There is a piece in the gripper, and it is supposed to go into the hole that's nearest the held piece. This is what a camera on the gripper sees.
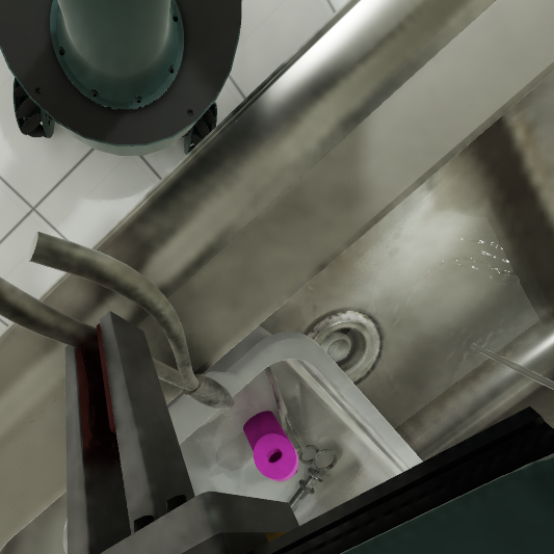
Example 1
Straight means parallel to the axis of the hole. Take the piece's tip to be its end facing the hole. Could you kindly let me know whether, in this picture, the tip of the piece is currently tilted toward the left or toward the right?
The tip is tilted toward the right.
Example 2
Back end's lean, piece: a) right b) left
b
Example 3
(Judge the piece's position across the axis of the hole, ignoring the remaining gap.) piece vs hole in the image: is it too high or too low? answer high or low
high
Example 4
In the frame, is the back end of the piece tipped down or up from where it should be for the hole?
up
